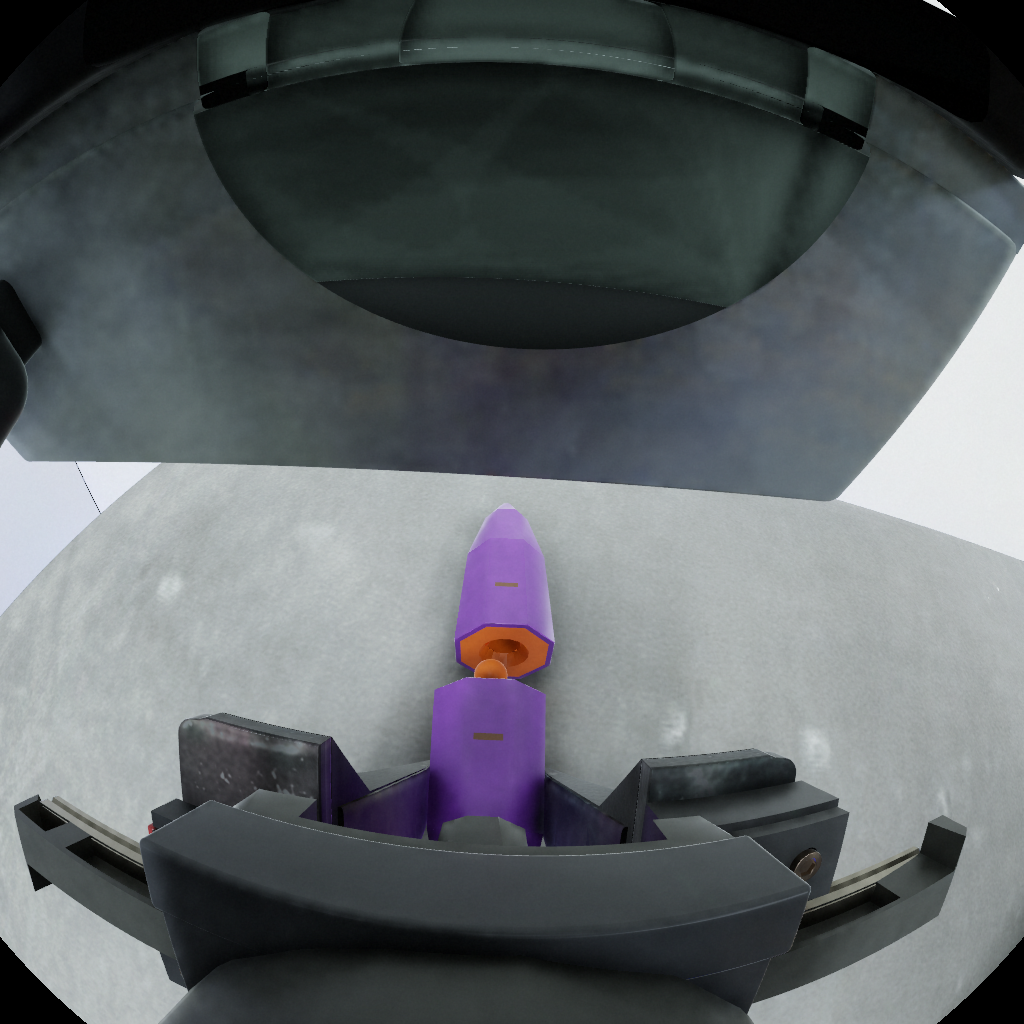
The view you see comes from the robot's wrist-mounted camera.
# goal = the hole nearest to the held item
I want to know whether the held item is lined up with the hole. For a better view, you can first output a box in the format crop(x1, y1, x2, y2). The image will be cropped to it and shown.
crop(400, 580, 580, 760)
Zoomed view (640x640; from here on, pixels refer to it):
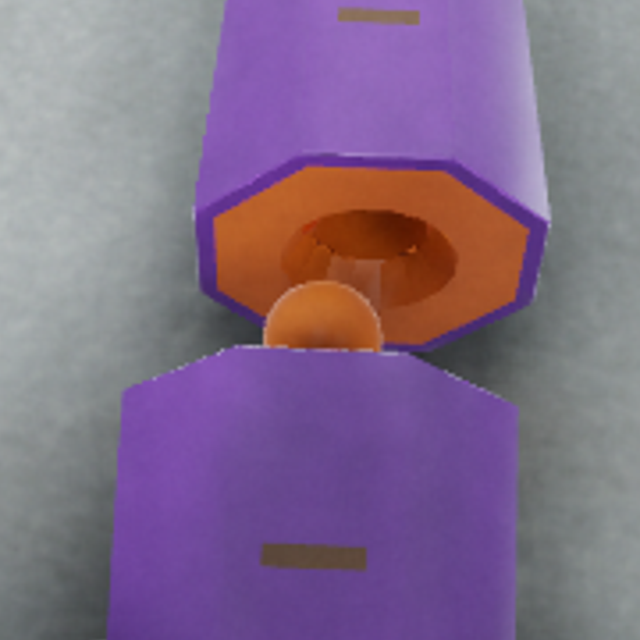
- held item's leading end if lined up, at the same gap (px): (368, 306)
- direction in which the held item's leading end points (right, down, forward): [0.01, -0.68, 0.74]
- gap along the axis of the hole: 5.4 mm
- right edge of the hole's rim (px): (454, 262)
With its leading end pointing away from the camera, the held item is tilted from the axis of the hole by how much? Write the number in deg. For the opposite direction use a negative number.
-4
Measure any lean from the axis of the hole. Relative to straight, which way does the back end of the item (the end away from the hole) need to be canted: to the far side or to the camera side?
Camera side
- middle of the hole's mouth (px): (369, 260)
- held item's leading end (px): (324, 288)
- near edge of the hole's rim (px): (371, 211)
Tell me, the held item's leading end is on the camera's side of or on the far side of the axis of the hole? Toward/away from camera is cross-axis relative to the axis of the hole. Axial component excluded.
camera's side
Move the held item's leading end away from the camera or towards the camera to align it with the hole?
away
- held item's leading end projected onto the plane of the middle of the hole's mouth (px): (326, 241)
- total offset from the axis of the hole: 5.2 mm
